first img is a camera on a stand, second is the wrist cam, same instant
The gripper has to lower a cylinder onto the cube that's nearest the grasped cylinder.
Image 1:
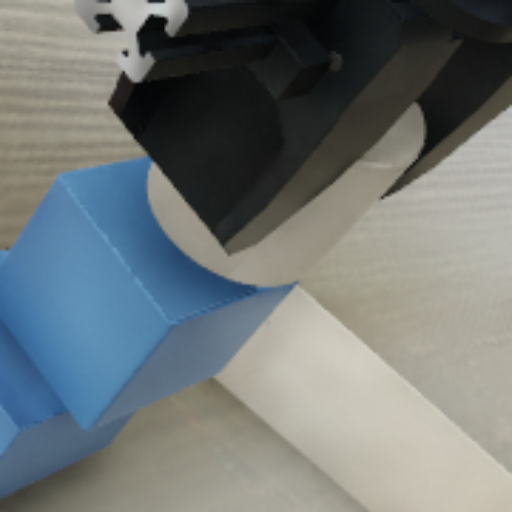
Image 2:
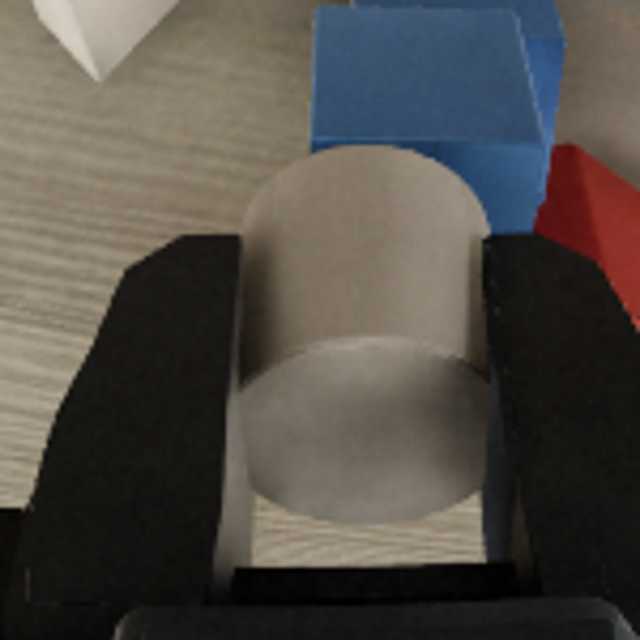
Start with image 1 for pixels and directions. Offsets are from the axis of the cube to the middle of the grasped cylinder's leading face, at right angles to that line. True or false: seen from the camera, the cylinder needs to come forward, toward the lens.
True

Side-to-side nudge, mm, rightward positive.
-4.4 mm

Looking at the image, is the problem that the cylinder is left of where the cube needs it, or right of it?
It's right of it.
